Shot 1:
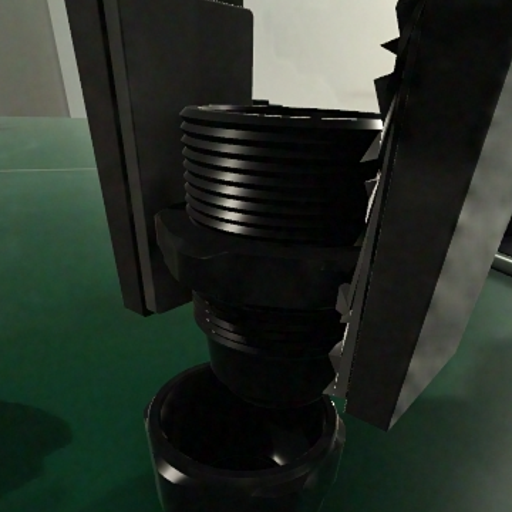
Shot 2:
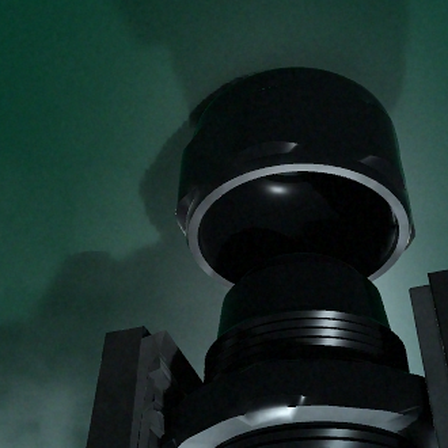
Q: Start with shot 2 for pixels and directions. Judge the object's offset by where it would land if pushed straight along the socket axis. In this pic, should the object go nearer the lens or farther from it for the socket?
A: Nearer
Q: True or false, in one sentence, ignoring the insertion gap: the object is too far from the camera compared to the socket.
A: True, it is too far from the camera.
